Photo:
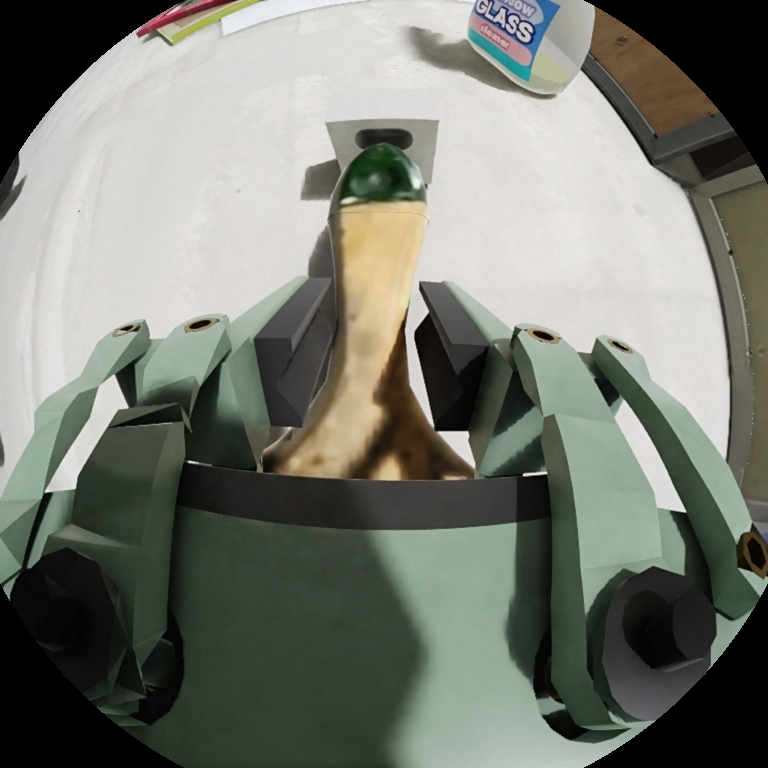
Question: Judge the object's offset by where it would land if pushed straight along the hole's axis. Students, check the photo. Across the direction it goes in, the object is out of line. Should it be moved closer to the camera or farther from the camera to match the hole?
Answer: Farther
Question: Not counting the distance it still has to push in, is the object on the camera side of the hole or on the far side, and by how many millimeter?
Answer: On the camera side, 2.6 mm.
